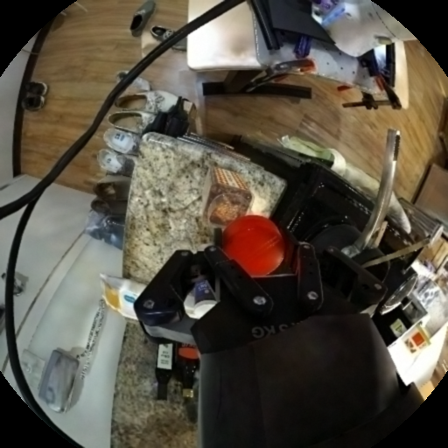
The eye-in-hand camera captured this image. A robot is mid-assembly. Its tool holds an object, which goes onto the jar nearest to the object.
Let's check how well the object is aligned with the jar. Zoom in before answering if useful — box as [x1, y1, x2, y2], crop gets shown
[200, 170, 310, 280]
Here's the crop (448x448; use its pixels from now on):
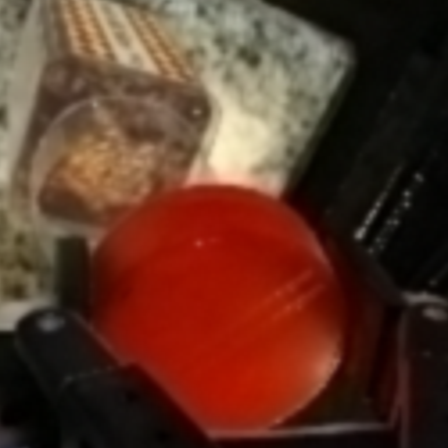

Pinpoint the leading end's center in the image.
(204, 294)

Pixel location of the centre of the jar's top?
(129, 214)

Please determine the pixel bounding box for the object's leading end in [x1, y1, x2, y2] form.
[80, 182, 323, 388]

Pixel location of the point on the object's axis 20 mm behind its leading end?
(220, 346)

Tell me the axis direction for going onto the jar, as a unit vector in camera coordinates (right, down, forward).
[-0.11, -0.50, 0.86]

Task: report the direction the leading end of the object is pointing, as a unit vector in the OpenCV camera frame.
[-0.04, -0.45, 0.89]

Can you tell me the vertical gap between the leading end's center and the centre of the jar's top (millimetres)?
37 mm

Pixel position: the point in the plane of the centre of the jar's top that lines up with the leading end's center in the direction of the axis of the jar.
(173, 215)

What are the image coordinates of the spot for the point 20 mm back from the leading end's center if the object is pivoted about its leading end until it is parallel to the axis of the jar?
(226, 349)

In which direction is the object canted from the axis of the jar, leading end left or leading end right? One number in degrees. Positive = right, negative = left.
3

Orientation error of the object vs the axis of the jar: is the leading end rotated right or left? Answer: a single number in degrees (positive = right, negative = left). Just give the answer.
3

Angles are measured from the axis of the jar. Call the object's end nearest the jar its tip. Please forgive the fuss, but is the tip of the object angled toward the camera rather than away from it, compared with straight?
No

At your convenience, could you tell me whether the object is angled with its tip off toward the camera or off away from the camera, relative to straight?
Away

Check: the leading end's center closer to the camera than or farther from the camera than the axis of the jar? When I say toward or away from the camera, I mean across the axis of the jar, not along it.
farther
